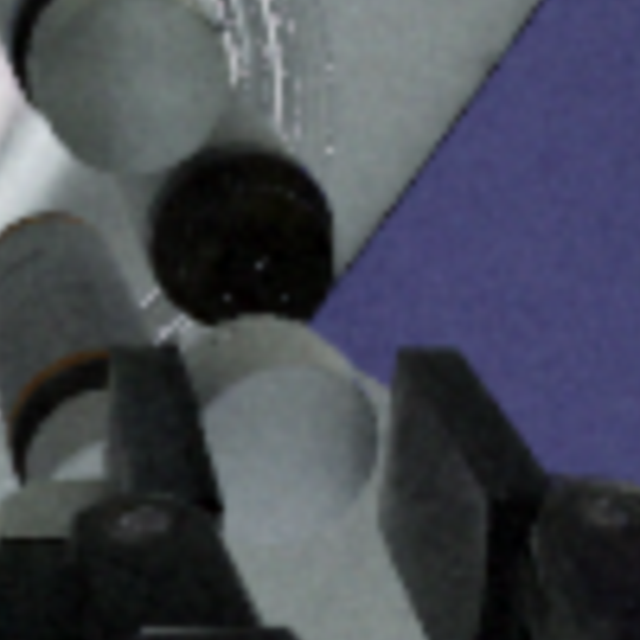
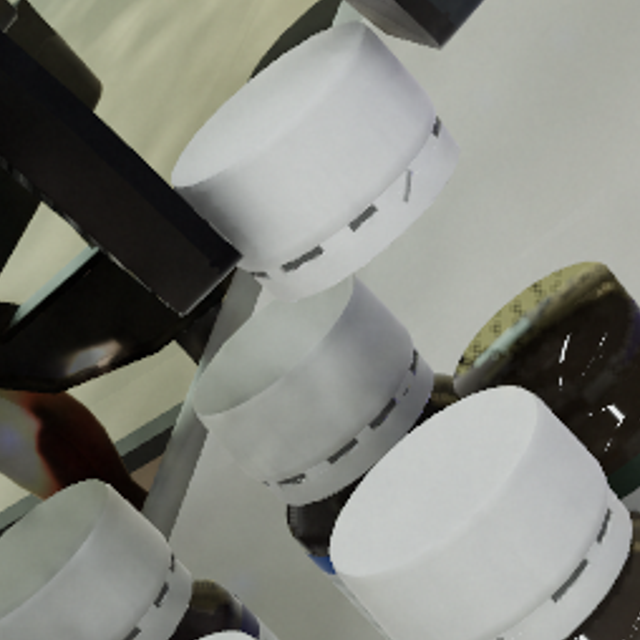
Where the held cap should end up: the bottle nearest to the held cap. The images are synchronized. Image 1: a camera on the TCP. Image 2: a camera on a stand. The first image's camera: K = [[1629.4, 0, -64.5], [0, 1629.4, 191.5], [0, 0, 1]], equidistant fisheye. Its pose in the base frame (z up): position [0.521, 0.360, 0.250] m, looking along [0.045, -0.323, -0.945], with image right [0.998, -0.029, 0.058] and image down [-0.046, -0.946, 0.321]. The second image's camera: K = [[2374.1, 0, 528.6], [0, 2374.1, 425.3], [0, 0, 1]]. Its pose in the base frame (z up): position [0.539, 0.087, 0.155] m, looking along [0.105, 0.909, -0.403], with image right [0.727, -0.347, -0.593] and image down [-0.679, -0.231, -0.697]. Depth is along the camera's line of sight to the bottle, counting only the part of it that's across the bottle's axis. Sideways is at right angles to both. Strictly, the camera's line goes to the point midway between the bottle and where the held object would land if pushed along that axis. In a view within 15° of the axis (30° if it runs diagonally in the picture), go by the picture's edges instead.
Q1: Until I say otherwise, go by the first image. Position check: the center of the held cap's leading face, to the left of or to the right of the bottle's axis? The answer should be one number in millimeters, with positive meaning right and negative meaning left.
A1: -8.7
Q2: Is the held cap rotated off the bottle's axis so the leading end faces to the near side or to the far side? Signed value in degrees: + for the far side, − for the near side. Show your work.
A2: Leading end at (251, 401)
10 mm back along its center line: (274, 441)
If it were straight, that would be at (274, 443)
The difference has a component of 1.2 px to the near side
At about 8.11 px/mm, that's 1.2 / 8.11 = 0.1 mm
Its rear end leans asin(0.1 / 10) = 1° that way, so its leading end points to the far side
So: +1
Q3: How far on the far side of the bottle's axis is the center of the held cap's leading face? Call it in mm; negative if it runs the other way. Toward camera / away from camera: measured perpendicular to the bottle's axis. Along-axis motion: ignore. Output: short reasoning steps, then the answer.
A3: The first image: leading end at (251, 401), bottle at (262, 271)
The second image: leading end at (365, 220), bottle at (531, 329)
Let g be the gap along the axis, d the offset away from the first image's camera, and s the offset to the right in the first image
s ≈ -8.7 mm
In the first image it looks 11.4 mm out along the axis: 0.44 g + 0.9 d + 0.05 s = 11.4
In the second image it looks 16.3 mm out along the axis: 0.93 g - 0.29 d + 0.23 s = 16.3
Solving: g = 20.6 mm, d = 3.1 mm
So: +3.1
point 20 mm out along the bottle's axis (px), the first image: (306, 338)
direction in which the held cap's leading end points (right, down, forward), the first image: [-0.06, -0.30, 0.95]
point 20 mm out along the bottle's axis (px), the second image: (398, 168)
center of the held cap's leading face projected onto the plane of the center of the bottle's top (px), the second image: (509, 389)
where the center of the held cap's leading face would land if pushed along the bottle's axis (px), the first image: (212, 327)
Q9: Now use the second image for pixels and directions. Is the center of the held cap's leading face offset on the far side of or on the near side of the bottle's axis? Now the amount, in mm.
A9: 7.7 mm to the near side
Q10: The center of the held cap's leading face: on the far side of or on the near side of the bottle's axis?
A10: near side
